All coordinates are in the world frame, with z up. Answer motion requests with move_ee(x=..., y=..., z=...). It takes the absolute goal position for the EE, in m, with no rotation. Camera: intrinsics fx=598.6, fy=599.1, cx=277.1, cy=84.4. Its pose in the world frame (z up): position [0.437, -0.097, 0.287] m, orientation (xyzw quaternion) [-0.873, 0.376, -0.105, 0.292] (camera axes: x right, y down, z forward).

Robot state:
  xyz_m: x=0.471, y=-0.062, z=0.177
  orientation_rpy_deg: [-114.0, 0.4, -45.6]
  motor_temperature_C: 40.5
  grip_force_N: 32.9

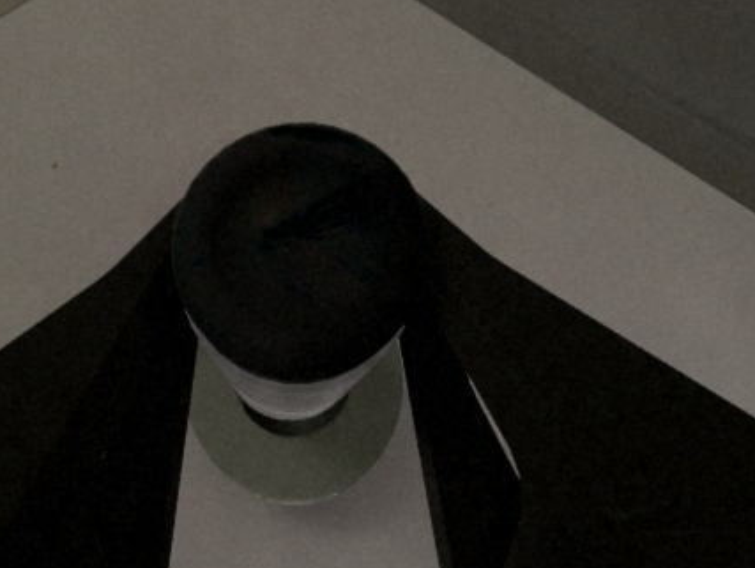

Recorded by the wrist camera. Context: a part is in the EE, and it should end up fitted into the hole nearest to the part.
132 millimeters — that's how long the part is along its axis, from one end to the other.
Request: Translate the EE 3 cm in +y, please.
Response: move_ee(x=0.471, y=-0.032, z=0.177)

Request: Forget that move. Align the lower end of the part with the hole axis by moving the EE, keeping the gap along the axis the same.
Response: move_ee(x=0.471, y=-0.062, z=0.177)
